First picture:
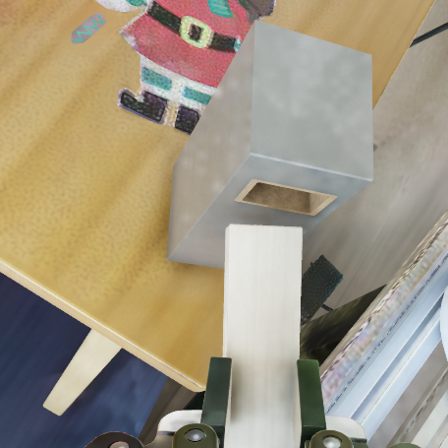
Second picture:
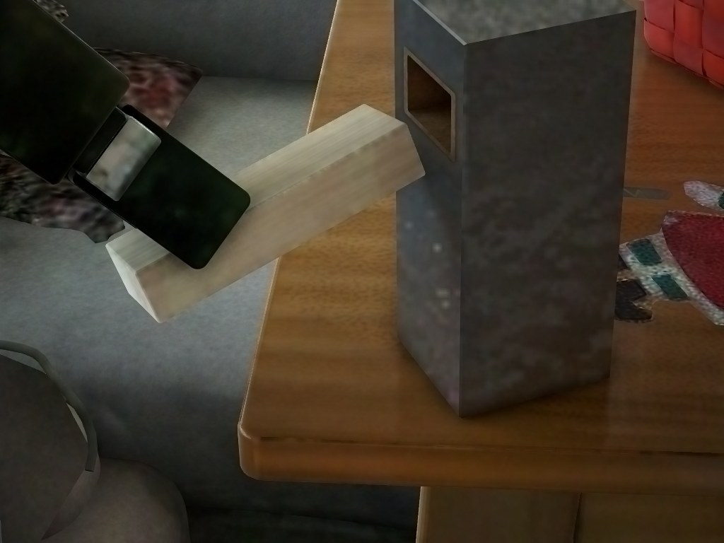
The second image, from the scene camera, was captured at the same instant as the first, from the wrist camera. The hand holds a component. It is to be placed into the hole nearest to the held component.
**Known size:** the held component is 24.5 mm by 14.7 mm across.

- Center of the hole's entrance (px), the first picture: [285, 198]
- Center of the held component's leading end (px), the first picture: [263, 227]
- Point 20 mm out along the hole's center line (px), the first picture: [284, 255]
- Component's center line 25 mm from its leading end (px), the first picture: [261, 300]
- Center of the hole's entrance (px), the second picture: [428, 103]
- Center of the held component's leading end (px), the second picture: [395, 138]
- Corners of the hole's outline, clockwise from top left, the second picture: [407, 54], [451, 95], [450, 154], [407, 110]
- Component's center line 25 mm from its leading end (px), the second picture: [309, 185]
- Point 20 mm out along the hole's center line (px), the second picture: [353, 119]
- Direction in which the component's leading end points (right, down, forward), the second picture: [0.84, -0.48, 0.25]
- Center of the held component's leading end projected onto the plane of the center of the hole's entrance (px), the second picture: [422, 132]
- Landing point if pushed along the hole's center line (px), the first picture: [264, 207]
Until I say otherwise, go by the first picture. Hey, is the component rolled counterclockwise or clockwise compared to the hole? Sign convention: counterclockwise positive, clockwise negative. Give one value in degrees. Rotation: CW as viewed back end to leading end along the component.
12
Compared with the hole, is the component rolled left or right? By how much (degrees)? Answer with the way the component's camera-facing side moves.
12° left
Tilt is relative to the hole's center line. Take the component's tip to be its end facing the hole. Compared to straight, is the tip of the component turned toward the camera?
Yes
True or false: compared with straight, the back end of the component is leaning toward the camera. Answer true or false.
false
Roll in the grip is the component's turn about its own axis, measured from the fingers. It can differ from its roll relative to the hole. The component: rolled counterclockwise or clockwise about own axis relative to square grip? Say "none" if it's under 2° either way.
Clockwise
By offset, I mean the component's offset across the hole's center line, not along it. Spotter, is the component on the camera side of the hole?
No
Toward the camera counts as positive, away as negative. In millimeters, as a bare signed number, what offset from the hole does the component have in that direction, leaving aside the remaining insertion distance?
-7.7
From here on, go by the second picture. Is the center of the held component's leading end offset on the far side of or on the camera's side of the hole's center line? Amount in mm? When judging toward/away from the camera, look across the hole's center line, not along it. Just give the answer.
8.2 mm to the far side
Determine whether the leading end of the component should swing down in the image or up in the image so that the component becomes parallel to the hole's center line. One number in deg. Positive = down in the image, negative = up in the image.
16
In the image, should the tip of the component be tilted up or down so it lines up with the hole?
down
